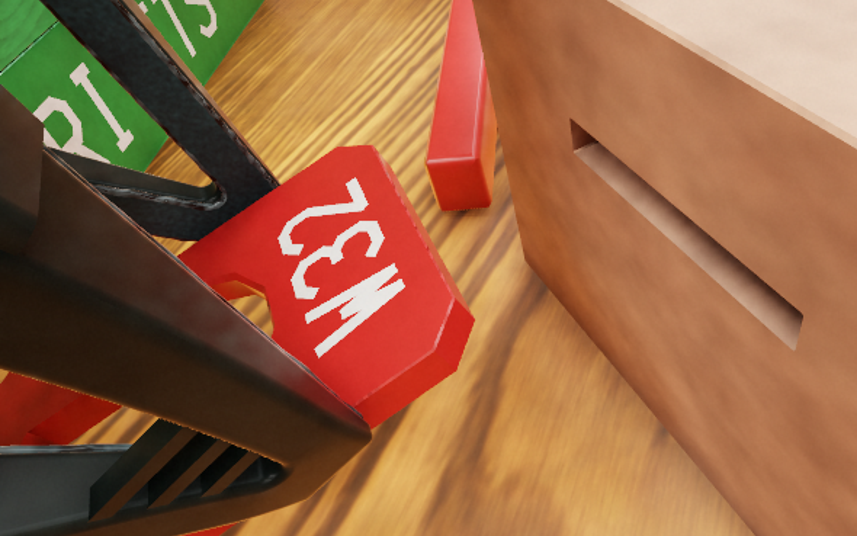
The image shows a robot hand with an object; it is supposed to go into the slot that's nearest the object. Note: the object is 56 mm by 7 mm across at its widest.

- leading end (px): (418, 223)
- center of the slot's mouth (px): (666, 217)
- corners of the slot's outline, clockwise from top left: (569, 117), (803, 314), (794, 352), (573, 152)
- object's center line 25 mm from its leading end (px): (295, 307)
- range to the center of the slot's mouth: 10.8 cm
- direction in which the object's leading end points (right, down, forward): [0.82, -0.57, 0.02]
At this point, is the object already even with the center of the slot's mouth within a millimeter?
no
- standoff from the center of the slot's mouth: 32.5 mm
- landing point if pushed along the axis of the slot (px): (581, 149)
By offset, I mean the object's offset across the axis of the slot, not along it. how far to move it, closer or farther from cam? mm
closer, 18.9 mm
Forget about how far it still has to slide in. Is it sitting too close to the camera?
No
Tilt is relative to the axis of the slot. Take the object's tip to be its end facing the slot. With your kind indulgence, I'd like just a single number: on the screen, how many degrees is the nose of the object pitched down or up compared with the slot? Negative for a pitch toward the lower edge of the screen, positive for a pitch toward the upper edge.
+8.9°
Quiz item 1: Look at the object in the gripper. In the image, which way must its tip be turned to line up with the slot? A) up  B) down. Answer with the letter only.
B
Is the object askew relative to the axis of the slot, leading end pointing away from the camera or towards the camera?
towards
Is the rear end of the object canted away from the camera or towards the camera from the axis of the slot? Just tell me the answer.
away
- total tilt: 17.3°
